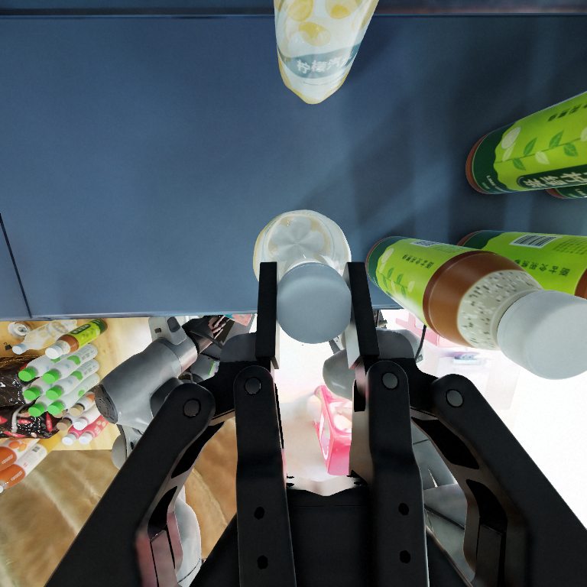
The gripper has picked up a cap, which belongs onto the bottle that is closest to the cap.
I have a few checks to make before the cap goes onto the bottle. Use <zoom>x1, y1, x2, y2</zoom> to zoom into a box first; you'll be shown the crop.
<zoom>240, 220, 370, 350</zoom>
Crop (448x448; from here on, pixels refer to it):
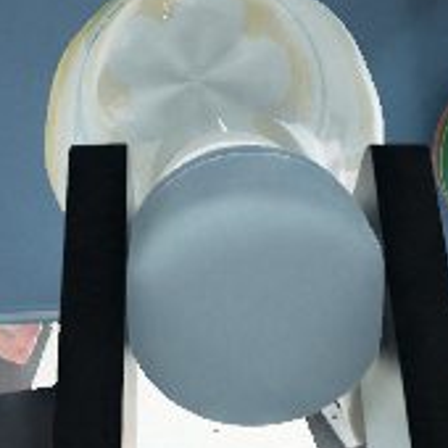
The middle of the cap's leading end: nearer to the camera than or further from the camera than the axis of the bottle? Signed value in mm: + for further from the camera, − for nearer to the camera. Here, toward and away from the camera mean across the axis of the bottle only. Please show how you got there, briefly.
Leading end at [246, 262], bottle at [237, 230]
Gap along the axis ≈ 4.6 mm
Pushed straight on, it lands at [243, 251]
Its miss has a component of 22.3 px further from the camera
Scale that way ≈ 7.57 px/mm
Offset = 22.3 / 7.57 = 2.9 mm
Final answer: 2.9
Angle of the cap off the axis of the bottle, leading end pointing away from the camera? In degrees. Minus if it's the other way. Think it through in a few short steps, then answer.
If it were straight, the cap would be seen about 18° from end-on
It's seen about 23° from end-on
Its back end leans 23 - 18 = 5° further from the camera, so its leading end points nearer to the camera
Final answer: -5
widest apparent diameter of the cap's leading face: 246 px
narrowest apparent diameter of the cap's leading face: 224 px
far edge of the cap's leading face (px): [271, 366]
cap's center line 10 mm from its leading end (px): [254, 297]
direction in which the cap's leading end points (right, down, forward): [-0.02, -0.38, 0.93]
